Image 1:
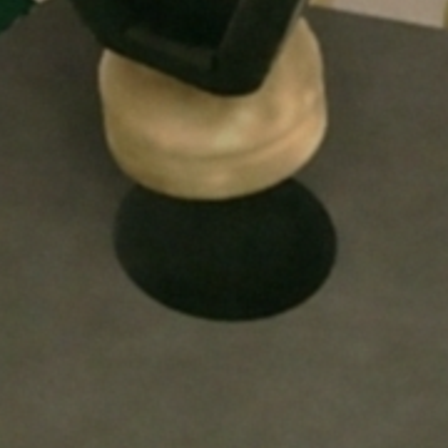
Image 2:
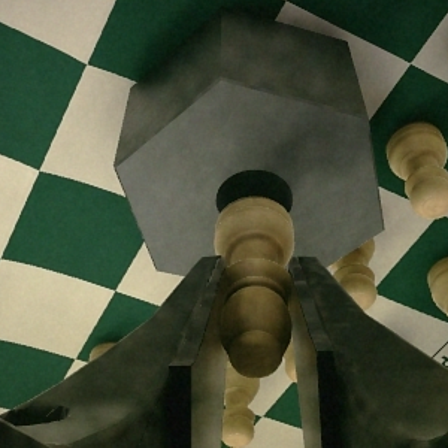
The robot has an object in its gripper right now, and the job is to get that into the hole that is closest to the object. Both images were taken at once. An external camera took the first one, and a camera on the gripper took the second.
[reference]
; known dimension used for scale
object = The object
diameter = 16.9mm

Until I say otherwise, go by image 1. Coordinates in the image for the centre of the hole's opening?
(224, 238)
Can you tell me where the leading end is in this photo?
(216, 126)
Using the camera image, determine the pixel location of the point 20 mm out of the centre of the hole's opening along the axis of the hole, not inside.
(246, 57)
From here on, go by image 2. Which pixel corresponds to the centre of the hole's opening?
(254, 200)
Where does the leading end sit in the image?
(254, 229)
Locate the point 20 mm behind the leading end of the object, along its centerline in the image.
(255, 283)
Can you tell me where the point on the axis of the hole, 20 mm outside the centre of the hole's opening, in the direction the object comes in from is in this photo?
(256, 260)
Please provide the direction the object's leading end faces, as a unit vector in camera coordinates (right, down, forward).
[-0.01, -0.46, 0.89]
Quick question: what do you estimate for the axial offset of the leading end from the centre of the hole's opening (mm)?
12.1
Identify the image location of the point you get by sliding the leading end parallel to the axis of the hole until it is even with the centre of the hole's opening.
(252, 195)
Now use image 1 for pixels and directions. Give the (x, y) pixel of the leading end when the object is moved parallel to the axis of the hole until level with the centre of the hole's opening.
(203, 234)
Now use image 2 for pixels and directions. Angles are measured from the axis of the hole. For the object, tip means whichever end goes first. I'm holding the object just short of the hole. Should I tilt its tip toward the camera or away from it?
Toward the camera.
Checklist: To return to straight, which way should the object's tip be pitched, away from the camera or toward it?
The tip should be pitched 9.6° toward the camera.
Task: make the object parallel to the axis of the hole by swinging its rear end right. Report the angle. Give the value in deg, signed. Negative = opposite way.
+0.6
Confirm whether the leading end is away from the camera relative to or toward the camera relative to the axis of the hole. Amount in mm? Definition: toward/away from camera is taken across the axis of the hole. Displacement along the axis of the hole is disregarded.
1.7 mm toward
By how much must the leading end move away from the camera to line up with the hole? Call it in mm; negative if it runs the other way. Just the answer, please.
+1.7
